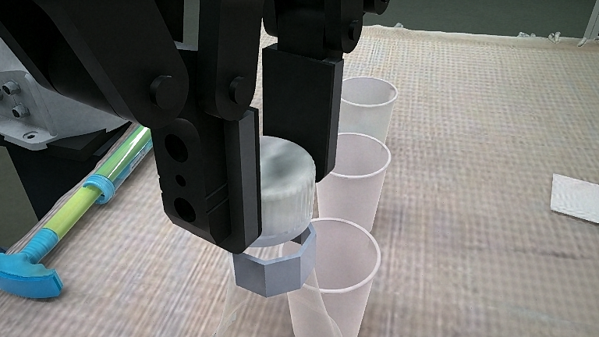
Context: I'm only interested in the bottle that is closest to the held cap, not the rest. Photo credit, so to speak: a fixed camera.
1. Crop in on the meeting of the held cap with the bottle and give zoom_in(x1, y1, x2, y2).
zoom_in(180, 90, 400, 310)
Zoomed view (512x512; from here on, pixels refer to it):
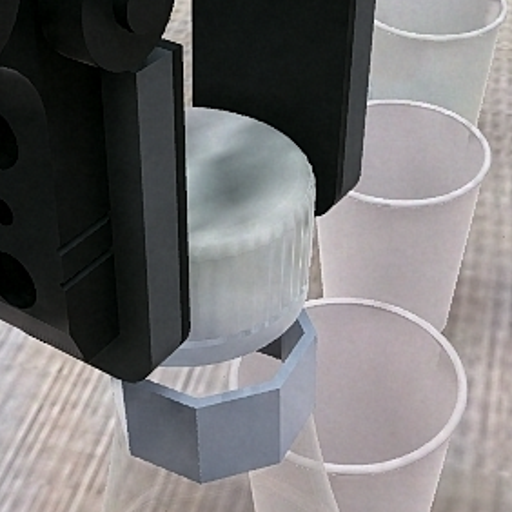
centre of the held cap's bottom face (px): (182, 282)
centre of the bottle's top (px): (209, 327)
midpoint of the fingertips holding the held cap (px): (191, 209)
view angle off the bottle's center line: 46 degrees
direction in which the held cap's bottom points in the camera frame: [-0.04, 0.84, 0.55]
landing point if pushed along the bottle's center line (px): (183, 304)
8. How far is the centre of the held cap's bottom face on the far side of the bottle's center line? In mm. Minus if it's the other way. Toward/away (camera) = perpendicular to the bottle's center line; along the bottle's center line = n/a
4.6
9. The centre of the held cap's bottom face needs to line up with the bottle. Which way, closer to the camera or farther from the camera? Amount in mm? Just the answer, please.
4.6 mm closer
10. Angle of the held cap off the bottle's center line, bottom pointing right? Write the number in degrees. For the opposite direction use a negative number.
-3
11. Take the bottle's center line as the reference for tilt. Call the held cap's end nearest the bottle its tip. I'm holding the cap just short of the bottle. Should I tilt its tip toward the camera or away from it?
Away from the camera.
